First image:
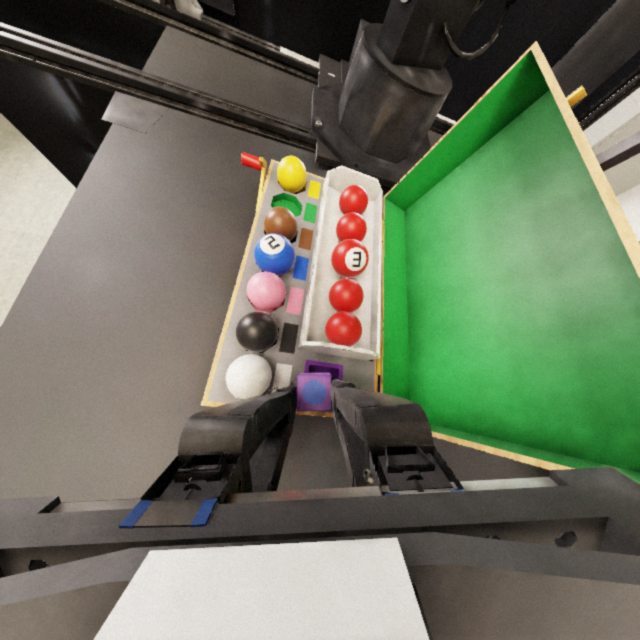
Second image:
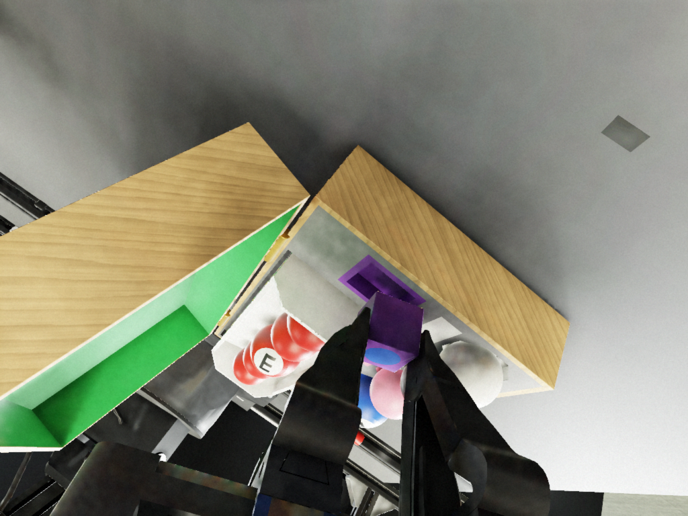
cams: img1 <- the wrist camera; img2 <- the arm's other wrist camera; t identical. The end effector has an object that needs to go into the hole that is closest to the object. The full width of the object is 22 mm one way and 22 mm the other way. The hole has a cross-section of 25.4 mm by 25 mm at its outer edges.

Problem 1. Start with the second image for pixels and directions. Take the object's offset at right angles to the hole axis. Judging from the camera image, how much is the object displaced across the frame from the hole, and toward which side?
8.4 mm toward the right
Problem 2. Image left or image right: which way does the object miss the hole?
Image right
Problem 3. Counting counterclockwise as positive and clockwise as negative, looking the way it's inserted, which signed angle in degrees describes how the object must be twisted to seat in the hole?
-9°
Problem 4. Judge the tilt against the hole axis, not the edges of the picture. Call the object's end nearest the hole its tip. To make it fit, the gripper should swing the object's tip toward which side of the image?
Right
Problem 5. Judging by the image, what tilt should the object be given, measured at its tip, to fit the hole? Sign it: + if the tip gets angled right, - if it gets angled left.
16°
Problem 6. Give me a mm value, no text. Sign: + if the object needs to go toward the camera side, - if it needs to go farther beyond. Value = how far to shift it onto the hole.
-2.2
